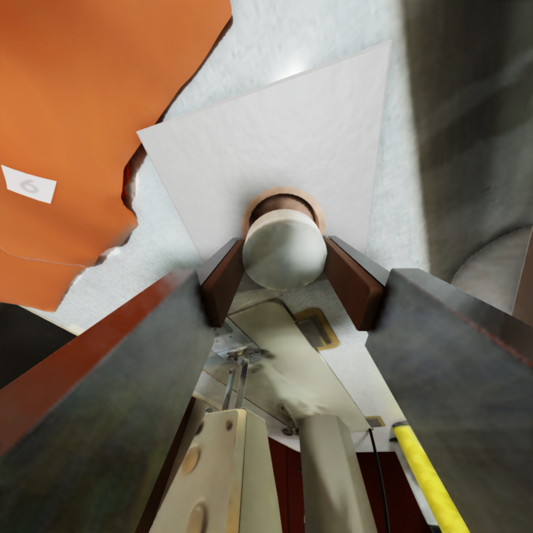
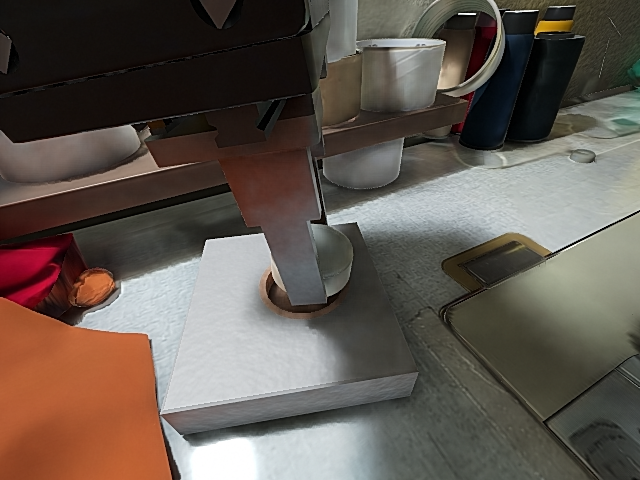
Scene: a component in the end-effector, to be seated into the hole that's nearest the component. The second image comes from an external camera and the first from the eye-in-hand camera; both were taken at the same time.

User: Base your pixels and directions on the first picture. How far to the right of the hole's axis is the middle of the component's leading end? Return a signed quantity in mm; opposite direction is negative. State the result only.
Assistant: -0.3
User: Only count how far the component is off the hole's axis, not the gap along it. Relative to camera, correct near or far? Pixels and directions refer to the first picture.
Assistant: Near
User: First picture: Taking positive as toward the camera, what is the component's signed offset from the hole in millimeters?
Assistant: -4.2 mm
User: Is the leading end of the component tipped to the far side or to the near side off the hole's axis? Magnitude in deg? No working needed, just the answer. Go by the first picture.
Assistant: 6 deg to the near side
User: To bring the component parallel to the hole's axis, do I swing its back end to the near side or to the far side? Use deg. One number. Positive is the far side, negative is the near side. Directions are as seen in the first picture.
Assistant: -6
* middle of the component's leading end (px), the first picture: (282, 245)
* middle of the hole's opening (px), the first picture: (282, 232)
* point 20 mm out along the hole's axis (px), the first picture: (283, 246)
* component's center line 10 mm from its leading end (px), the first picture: (283, 255)
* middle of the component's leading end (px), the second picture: (311, 269)
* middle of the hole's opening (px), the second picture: (304, 281)
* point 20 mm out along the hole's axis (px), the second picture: (301, 254)
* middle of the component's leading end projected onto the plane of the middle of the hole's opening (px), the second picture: (312, 281)
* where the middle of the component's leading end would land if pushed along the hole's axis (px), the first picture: (282, 239)
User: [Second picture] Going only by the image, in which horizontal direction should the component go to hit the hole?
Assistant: Leftward
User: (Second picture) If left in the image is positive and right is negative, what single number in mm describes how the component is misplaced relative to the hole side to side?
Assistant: -4.2 mm
